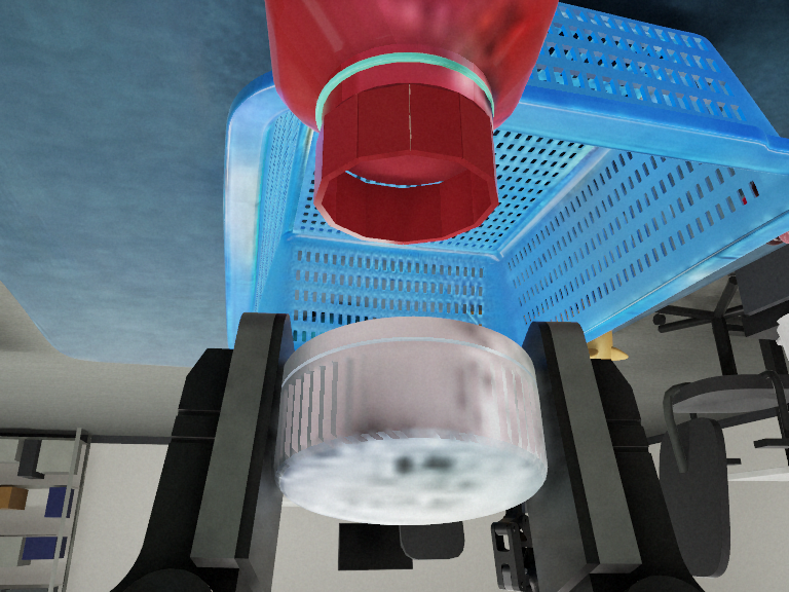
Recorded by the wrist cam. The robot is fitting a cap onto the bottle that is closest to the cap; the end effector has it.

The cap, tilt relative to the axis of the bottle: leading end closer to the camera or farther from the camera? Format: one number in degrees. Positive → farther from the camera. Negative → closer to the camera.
+14

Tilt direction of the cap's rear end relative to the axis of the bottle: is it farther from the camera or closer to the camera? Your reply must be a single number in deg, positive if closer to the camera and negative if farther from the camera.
+14

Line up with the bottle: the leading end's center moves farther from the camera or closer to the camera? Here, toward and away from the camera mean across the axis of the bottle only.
Farther

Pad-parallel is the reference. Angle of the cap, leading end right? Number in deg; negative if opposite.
-1

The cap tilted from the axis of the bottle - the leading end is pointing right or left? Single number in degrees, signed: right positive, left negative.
0

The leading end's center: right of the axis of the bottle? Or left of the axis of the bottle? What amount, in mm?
Left, 0.3 mm

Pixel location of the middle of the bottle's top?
[406, 204]

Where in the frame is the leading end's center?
[408, 385]

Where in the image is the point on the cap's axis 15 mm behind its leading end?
[410, 478]

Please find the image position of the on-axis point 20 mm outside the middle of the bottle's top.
[408, 305]

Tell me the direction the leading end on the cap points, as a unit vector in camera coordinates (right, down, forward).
[-0.01, -0.81, 0.58]

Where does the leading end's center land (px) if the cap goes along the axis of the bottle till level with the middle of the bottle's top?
[404, 195]

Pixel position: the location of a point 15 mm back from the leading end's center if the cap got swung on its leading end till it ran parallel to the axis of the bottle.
[409, 483]

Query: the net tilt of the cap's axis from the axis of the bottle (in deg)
14°
